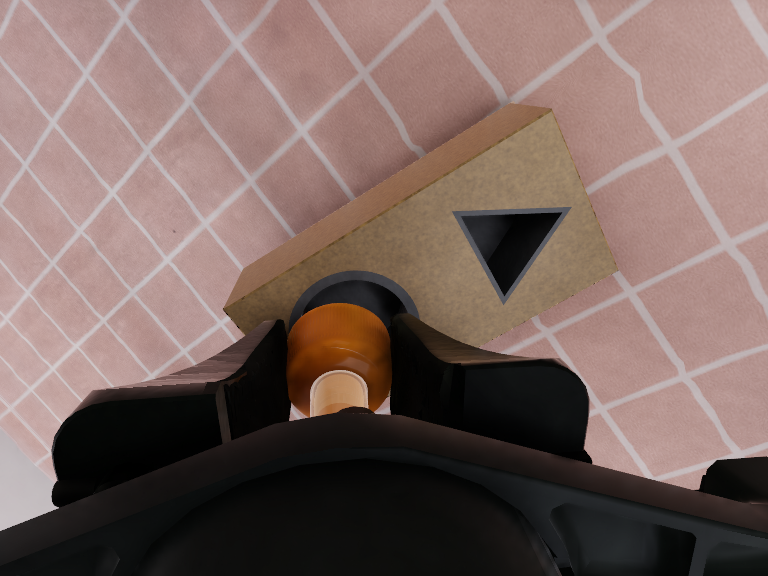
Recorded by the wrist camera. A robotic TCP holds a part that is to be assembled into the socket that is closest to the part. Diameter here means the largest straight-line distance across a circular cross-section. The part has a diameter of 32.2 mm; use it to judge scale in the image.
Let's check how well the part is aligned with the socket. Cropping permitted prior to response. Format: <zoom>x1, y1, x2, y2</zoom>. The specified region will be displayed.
<zoom>170, 220, 440, 490</zoom>
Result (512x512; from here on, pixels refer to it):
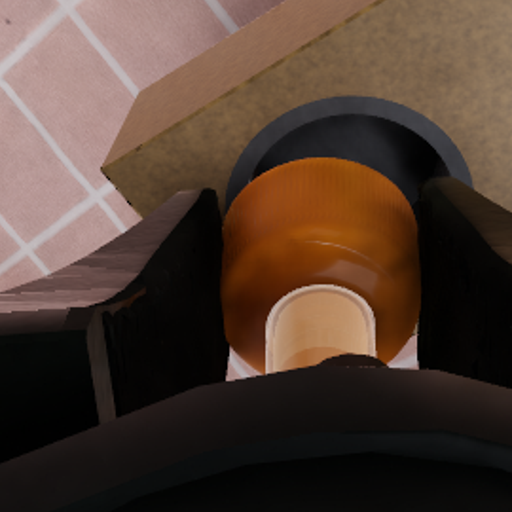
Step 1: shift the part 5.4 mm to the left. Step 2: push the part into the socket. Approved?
No. That move goes the wrong way. Swing the part's rear end 4° nearer to the camera, pivoting on its leading end. Shift the part 5.4 mm to the right. Then guide it straight in.
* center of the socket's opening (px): [351, 212]
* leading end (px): [320, 238]
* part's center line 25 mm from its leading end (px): [319, 338]
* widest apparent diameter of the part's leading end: 195 px
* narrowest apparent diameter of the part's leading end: 162 px
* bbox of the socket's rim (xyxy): [244, 114, 456, 301]
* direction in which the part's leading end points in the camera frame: [-0.08, -0.46, 0.89]
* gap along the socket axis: 9.3 mm
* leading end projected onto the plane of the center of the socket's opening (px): [320, 211]
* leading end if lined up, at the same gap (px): [353, 238]
